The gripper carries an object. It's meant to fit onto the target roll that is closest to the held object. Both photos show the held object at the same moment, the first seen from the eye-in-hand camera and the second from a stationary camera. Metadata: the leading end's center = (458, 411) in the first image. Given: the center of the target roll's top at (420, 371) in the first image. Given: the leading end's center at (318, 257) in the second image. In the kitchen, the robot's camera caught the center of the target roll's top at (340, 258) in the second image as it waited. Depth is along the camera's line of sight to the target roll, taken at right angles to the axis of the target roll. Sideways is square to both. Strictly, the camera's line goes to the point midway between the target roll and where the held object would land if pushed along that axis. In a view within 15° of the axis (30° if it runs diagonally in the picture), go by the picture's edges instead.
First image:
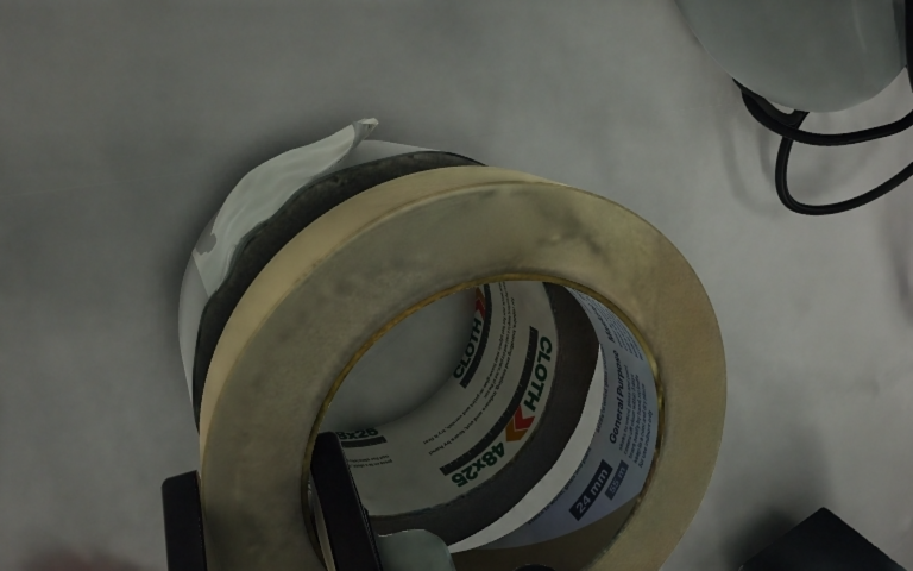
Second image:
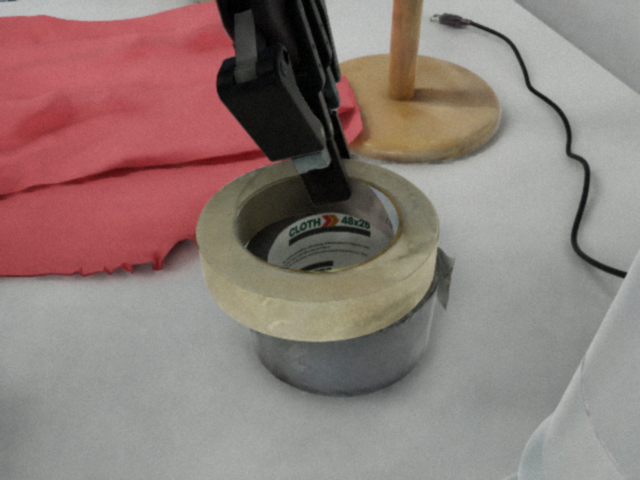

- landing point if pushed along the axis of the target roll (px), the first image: (449, 402)
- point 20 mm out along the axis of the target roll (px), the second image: (340, 229)
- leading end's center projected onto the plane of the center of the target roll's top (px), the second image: (318, 264)
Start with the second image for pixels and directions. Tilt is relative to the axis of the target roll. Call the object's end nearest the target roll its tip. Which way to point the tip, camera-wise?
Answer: Away from the camera.
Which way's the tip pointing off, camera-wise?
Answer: Toward the camera.
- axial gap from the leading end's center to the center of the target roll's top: 5.5 mm
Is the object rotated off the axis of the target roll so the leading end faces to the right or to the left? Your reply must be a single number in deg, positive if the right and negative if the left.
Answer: +0.5
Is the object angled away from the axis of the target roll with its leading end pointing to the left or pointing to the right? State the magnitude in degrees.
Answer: 0.5 deg right
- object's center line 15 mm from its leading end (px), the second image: (318, 233)
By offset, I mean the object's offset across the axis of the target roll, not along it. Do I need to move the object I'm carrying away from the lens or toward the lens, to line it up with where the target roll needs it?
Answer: I need to move it away from the lens.
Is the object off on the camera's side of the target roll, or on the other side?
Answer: the camera's side
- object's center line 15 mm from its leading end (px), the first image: (482, 440)
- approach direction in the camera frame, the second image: [0.01, 0.74, 0.67]
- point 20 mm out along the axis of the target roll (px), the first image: (454, 403)
